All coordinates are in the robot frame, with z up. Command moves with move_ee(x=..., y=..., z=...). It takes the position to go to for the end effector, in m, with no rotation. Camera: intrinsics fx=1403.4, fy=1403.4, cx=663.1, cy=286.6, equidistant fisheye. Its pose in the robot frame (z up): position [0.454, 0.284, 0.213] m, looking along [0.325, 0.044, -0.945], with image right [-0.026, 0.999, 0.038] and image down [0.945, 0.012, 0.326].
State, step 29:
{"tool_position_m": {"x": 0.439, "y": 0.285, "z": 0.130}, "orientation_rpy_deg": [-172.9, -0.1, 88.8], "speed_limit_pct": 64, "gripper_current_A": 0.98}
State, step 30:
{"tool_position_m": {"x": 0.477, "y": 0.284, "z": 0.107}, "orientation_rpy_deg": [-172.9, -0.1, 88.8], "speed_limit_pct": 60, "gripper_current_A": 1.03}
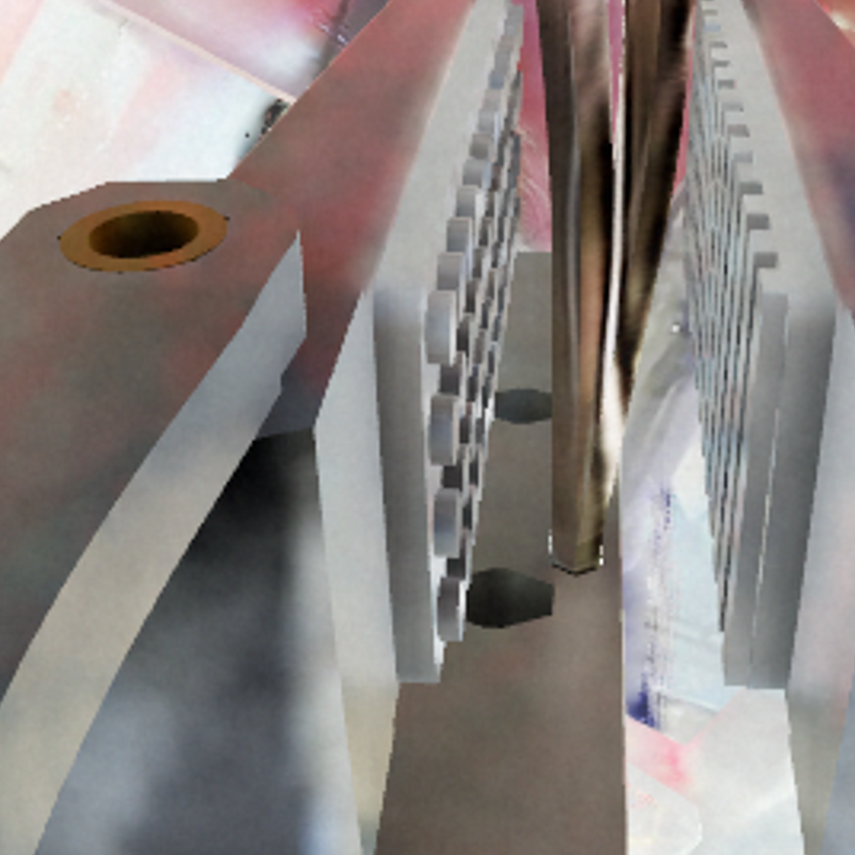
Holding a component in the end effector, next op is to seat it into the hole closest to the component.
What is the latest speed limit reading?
60%
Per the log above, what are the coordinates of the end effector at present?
{"x": 0.477, "y": 0.284, "z": 0.107}
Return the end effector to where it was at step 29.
move_ee(x=0.439, y=0.285, z=0.130)
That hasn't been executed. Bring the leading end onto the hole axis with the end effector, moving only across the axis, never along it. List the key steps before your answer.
Now at {"x": 0.477, "y": 0.284, "z": 0.107}
Move by {"x": 0.000, "y": -0.007, "z": 0.005}
x: 0.477 + 0.000 = 0.477
y: 0.284 - 0.007 = 0.277
z: 0.107 + 0.005 = 0.112
So: move_ee(x=0.477, y=0.277, z=0.112)
